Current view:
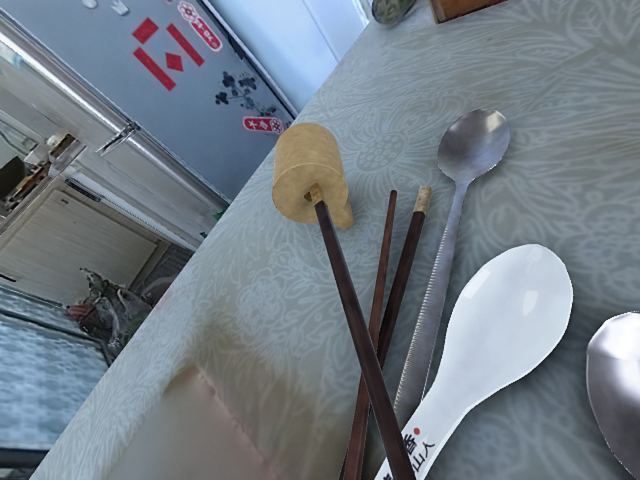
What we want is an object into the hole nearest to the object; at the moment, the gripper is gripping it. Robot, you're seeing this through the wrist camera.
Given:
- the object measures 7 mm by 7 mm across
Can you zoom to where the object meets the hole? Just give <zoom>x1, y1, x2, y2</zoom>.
<zoom>260, 140, 360, 240</zoom>
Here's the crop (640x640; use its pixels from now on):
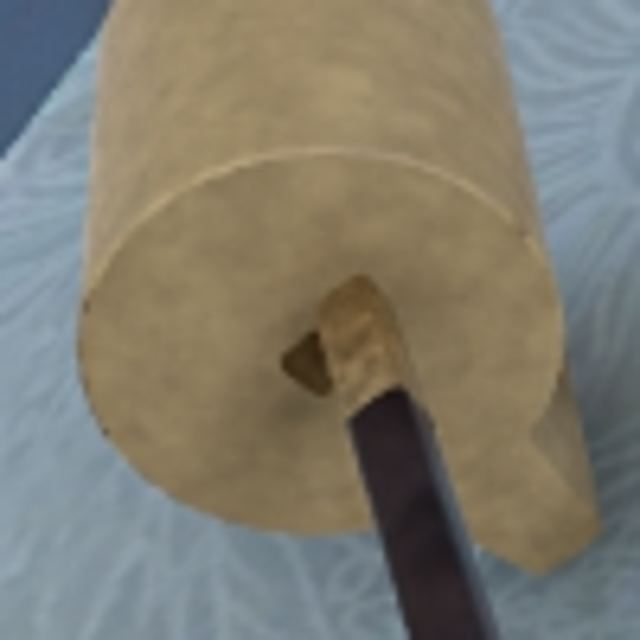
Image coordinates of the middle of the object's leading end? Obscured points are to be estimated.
(353, 306)
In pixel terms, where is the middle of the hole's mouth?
(323, 362)
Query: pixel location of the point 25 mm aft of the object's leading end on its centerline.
(395, 442)
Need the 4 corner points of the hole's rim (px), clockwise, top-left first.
(272, 363), (323, 321), (373, 361), (322, 401)
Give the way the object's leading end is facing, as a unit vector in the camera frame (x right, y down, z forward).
[-0.17, -0.64, 0.75]
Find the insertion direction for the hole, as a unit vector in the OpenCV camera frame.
[-0.07, -0.73, 0.68]
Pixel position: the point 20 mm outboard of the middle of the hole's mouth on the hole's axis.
(332, 487)
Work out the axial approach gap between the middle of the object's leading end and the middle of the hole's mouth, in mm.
2
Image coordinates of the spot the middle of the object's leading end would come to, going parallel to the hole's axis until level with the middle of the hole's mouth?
(352, 291)
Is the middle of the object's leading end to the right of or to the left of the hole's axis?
Right
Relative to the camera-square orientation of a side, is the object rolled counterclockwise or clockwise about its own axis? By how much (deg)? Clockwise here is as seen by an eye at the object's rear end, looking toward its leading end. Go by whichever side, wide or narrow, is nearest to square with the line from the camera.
Unclear from this view: somewhere between 3° counterclockwise and 32° counterclockwise. I'd look again from closer, or from another side.
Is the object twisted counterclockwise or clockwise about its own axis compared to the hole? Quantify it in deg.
Unclear from this view: probably between 19° clockwise and 11° counterclockwise. I'd look again from closer, or from another side.
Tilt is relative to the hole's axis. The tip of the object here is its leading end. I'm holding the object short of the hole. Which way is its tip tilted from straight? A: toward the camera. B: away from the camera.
B
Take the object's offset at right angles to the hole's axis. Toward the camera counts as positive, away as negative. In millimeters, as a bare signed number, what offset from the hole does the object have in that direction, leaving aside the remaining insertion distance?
9
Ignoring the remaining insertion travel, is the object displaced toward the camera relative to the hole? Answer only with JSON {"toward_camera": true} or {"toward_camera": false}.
{"toward_camera": true}
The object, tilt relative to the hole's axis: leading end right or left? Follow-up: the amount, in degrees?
6° left
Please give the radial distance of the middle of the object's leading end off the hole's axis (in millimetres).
10
